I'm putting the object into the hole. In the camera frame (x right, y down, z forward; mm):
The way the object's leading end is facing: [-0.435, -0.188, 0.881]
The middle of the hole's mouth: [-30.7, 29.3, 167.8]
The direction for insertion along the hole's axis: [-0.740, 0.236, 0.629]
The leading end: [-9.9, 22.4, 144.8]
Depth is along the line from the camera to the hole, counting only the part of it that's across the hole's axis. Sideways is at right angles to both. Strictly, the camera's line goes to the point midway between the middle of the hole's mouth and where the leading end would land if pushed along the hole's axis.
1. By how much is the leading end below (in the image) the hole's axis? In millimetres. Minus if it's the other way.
0.5

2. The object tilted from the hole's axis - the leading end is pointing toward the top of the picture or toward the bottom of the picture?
Up

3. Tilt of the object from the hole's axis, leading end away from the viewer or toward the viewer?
Away

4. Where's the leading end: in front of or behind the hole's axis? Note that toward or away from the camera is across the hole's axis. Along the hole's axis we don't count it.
In front
